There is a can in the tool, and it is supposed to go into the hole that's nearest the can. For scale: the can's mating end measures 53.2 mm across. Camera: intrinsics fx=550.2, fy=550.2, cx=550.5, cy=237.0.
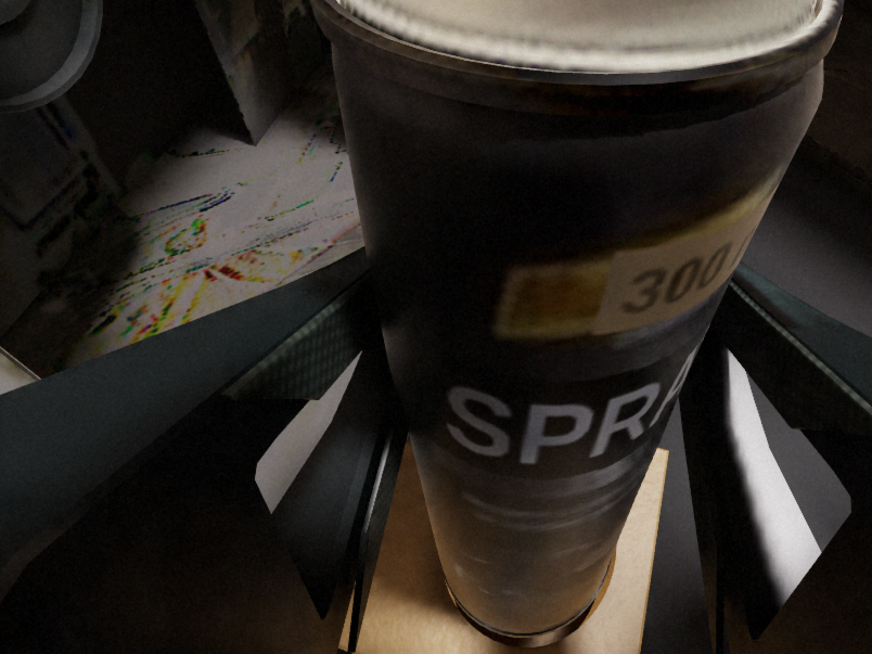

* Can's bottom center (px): (526,531)
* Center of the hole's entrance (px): (528,536)
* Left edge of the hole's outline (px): (438,535)
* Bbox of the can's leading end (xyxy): [439, 446, 611, 638]
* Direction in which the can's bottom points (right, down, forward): [-0.07, 0.72, 0.69]
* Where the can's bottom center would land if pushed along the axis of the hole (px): (526,533)
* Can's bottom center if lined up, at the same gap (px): (529,534)
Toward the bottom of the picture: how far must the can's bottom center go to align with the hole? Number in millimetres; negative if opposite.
0.8
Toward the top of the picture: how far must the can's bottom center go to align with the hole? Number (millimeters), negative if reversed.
-0.8
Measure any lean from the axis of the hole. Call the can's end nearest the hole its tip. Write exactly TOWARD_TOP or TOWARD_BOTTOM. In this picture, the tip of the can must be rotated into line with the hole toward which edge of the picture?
TOWARD_TOP
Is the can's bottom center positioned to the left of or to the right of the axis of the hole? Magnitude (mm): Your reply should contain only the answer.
Left, 0.8 mm
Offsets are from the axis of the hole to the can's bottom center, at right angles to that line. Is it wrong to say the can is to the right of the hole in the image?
Yes
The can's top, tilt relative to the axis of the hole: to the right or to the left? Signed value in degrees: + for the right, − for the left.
0
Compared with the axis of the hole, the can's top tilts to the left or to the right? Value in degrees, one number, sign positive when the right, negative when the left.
0
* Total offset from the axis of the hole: 1.2 mm
